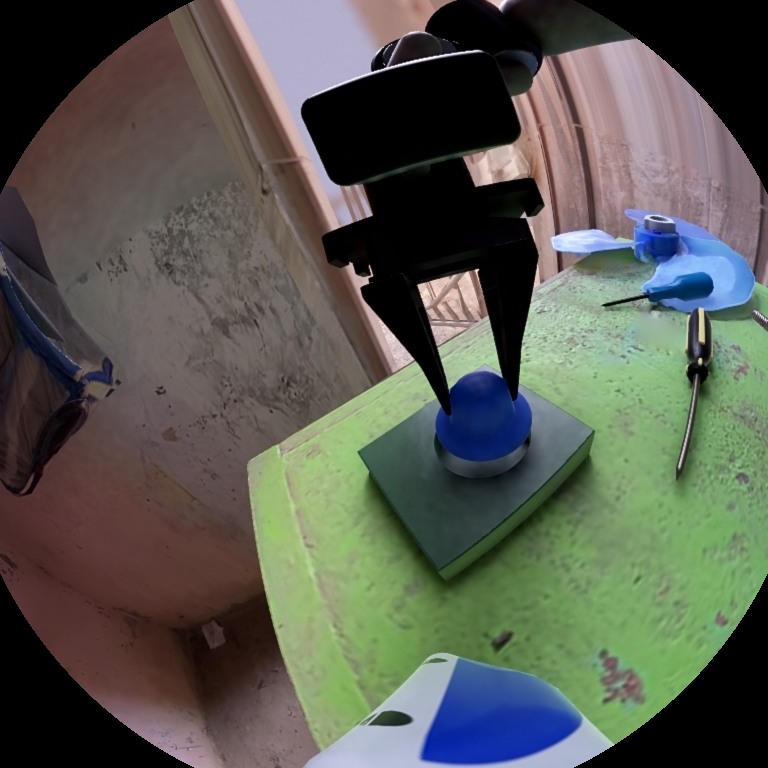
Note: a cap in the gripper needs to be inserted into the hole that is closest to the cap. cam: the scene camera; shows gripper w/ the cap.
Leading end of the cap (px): [483, 420]
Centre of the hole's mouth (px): [481, 434]
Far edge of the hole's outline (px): [475, 400]
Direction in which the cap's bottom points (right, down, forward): [0.33, 0.74, 0.59]
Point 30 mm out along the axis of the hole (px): [475, 400]
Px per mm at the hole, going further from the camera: 1.3
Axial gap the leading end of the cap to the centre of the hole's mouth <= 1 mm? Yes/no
No
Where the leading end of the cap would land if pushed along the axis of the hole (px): [486, 434]
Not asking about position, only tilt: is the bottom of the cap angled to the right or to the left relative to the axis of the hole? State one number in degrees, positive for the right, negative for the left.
-1
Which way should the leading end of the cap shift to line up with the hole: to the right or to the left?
Left
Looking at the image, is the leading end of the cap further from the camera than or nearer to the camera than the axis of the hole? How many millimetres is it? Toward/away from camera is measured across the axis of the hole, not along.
0.1 mm nearer
